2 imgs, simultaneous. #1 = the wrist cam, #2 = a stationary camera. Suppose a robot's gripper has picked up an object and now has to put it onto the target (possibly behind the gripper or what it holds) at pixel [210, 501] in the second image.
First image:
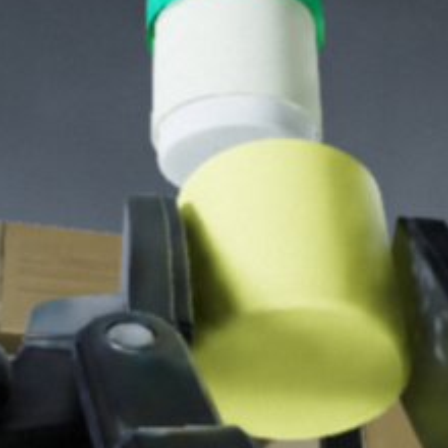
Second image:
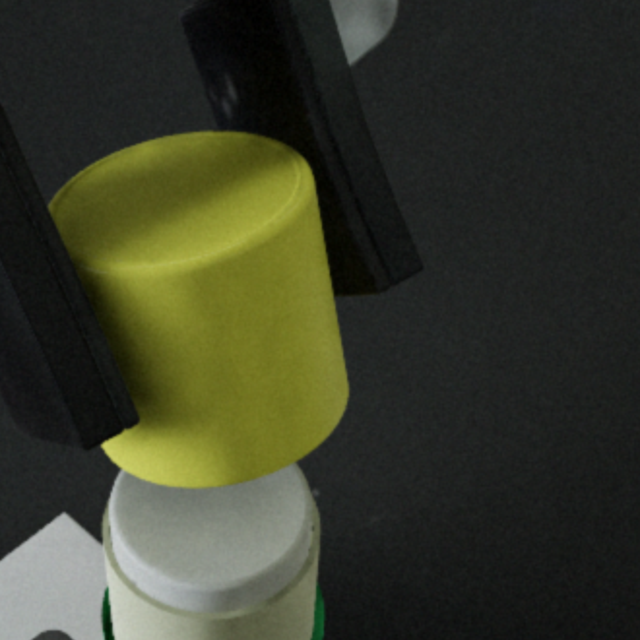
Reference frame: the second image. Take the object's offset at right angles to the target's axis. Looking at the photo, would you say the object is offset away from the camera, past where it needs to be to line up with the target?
Yes
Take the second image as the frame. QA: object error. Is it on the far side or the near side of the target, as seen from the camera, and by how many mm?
Far side, 7 mm
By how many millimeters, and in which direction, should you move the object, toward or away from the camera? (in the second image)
7 mm toward the camera
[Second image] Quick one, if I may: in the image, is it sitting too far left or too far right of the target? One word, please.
right
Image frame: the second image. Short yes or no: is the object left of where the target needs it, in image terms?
No
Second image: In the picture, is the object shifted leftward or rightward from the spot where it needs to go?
It's shifted rightward.
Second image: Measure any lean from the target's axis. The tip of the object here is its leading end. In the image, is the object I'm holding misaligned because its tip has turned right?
Yes
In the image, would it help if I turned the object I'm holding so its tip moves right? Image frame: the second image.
No
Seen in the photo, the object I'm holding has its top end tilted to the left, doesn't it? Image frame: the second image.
Yes
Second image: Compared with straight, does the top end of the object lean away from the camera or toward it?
away
